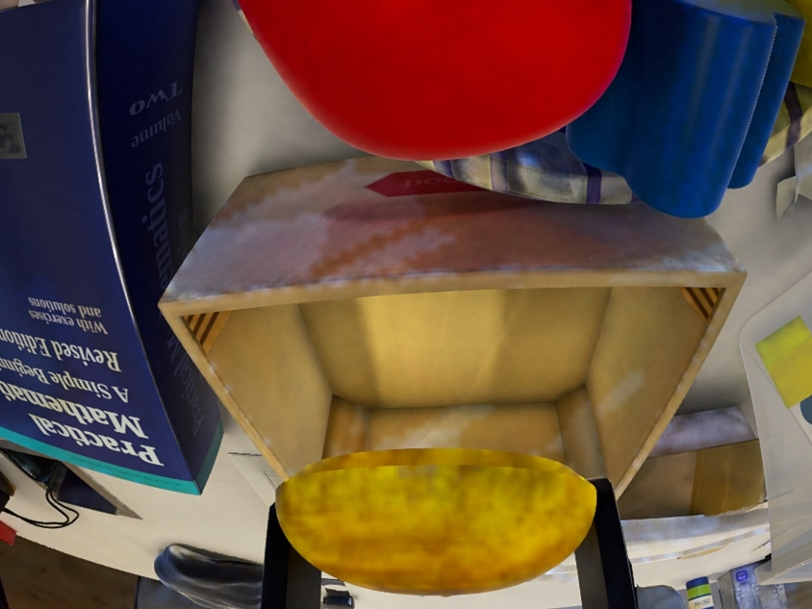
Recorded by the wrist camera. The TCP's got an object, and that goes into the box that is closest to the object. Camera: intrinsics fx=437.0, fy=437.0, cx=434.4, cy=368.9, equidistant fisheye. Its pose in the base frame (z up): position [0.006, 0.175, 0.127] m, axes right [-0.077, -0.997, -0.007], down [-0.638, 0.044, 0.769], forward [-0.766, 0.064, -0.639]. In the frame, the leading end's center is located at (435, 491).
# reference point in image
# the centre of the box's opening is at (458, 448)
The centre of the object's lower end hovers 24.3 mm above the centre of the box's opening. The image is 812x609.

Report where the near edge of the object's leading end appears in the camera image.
(428, 444)
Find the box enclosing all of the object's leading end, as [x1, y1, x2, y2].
[289, 445, 582, 514]
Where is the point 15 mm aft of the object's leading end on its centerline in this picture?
(435, 556)
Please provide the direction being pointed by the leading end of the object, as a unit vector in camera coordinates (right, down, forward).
[0.00, -0.88, 0.48]
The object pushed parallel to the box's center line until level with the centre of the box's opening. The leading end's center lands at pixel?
(436, 404)
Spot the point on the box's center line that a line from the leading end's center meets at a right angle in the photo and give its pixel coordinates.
(460, 524)
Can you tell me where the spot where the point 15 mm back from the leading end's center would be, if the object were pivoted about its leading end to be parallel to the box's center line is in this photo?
(435, 553)
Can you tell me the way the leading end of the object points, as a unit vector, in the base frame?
[0.19, -0.01, -0.98]
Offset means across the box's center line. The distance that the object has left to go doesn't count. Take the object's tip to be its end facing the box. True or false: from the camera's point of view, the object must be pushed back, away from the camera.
True
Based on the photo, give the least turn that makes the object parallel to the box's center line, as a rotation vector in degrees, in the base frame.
[0, 11, 0]
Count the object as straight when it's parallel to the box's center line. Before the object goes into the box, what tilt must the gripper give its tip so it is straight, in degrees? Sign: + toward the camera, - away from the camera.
-11°
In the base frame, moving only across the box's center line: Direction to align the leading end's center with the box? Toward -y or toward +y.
-y
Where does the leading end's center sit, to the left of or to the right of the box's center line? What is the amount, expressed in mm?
Left, 6.2 mm
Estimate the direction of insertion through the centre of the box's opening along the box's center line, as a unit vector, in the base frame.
[0.00, 0.00, -1.00]
